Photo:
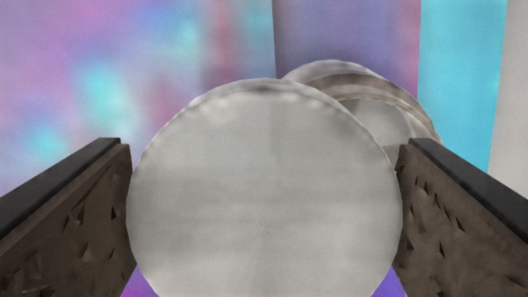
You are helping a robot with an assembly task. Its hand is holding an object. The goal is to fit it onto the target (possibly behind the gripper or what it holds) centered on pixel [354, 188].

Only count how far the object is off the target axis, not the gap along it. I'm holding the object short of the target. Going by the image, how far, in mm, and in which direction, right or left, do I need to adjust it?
19.8 mm, right

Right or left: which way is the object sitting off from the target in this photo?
left

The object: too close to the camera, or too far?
Too close

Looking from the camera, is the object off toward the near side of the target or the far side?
Near side
